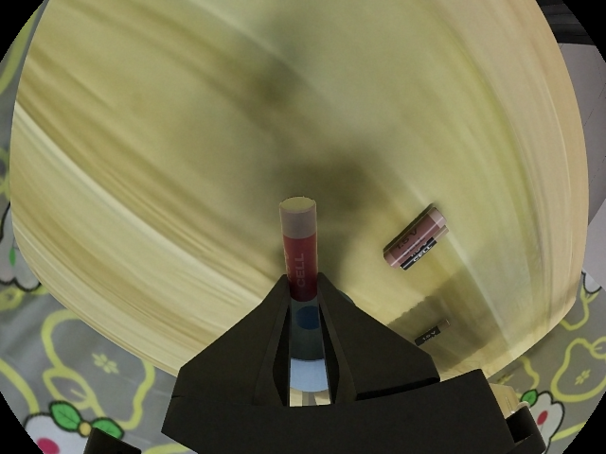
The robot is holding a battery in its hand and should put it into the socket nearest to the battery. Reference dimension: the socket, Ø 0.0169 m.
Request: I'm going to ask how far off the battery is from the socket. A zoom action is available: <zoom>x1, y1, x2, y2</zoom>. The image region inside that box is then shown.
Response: <zoom>220, 190, 400, 370</zoom>
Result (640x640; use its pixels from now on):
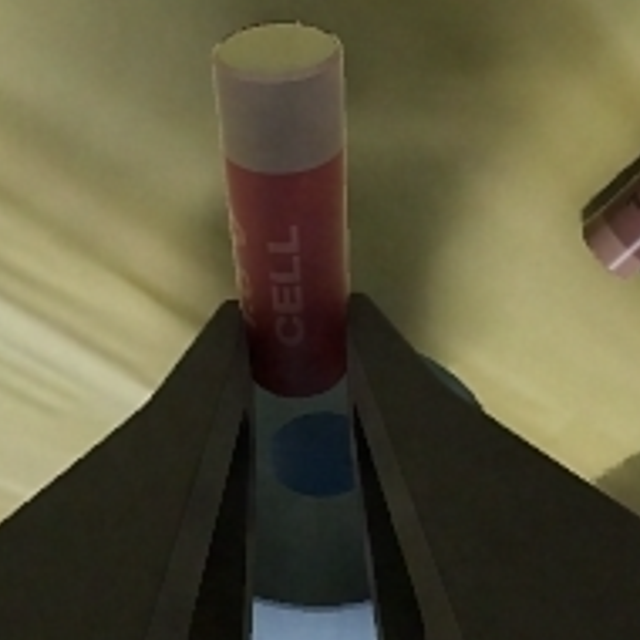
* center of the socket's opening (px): (322, 452)
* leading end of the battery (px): (299, 368)
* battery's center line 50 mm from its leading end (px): (277, 49)
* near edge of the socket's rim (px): (325, 497)
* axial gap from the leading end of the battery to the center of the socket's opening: 16.7 mm
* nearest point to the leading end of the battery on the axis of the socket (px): (319, 381)
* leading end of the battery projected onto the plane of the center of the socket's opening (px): (303, 439)
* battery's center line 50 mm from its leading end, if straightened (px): (279, 48)
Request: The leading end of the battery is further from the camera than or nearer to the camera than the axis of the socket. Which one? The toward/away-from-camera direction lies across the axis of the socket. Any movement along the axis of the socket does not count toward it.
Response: further
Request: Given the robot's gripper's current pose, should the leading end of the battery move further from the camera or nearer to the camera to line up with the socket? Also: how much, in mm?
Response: nearer, 2.8 mm
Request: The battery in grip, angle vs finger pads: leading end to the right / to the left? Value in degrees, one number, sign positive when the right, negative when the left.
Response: 0
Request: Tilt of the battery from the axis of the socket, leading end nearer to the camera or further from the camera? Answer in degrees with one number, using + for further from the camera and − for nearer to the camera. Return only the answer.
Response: 0
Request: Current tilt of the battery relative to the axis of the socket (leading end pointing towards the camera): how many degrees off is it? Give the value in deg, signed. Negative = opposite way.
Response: 0
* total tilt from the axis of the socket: 0°
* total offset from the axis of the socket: 4.0 mm
